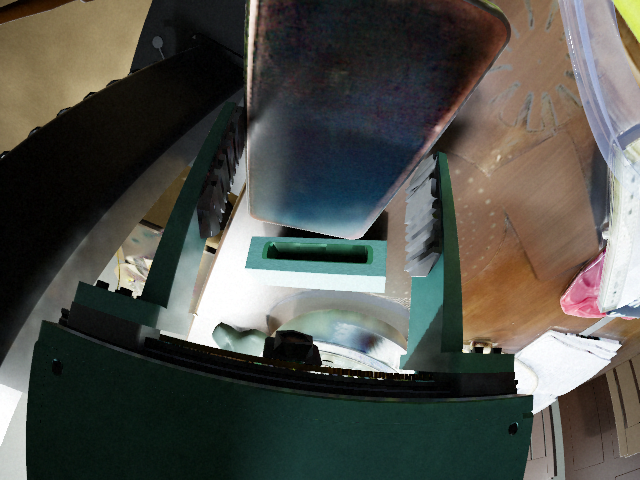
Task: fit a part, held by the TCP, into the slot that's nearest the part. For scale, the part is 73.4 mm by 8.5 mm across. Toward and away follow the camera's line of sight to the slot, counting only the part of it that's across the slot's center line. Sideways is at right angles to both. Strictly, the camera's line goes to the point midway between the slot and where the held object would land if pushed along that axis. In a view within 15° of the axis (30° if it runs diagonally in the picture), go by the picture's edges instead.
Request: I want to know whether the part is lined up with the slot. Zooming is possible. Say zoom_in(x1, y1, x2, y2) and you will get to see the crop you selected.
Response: zoom_in(90, 0, 450, 360)
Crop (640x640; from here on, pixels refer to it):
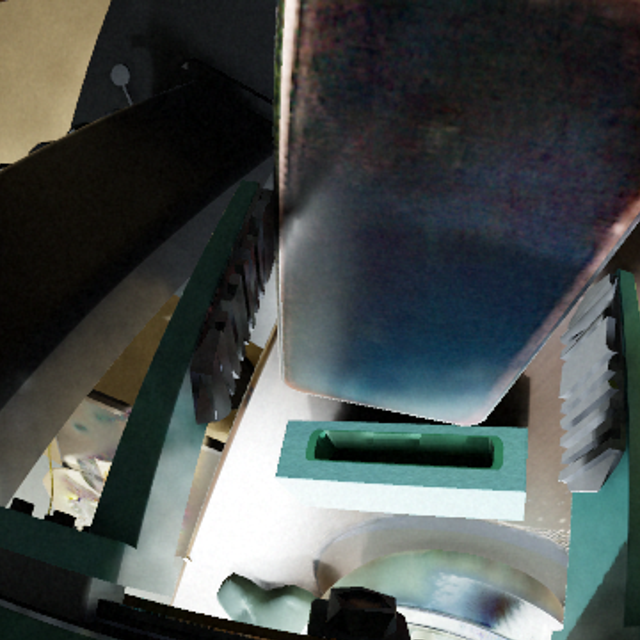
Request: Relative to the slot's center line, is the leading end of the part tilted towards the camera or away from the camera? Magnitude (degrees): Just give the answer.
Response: away, 12.0°
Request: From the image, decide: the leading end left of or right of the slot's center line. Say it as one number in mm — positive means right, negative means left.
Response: 0
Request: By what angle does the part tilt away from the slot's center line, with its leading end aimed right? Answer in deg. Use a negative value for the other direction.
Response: -16.9
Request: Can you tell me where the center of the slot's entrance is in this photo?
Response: (401, 448)
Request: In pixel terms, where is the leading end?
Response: (381, 400)
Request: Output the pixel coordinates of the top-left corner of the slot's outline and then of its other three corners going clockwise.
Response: (318, 430), (494, 437), (492, 468), (312, 459)
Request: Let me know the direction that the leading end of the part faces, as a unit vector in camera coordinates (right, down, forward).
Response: [-0.18, 0.37, 0.91]
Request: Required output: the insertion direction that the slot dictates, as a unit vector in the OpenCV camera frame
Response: [0.17, 0.44, 0.88]
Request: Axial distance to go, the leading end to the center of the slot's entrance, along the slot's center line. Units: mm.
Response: 43 mm
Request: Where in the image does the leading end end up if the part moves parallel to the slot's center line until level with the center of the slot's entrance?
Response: (402, 449)
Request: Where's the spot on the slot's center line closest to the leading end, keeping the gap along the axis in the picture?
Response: (380, 399)
